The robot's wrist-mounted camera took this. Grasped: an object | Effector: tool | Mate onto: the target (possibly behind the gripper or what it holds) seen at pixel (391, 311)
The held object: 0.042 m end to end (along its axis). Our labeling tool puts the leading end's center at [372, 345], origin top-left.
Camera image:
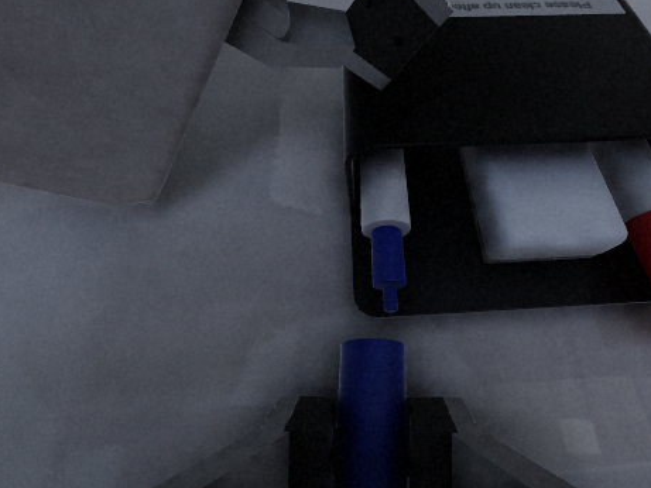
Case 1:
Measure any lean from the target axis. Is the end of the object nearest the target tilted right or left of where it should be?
right

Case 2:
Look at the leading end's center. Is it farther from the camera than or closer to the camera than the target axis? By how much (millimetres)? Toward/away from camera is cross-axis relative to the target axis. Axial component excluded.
Hard to tell from this view: somewhere between 5 mm closer and 6 mm farther. I'd look again from closer, or from another side.

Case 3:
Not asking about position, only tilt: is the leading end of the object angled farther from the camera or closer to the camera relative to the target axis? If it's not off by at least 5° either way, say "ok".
Farther

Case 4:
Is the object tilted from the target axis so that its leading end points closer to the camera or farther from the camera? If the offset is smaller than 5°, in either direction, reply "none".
Farther
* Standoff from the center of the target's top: 10 mm
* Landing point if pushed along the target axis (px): [371, 312]
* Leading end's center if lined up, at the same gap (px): [393, 344]
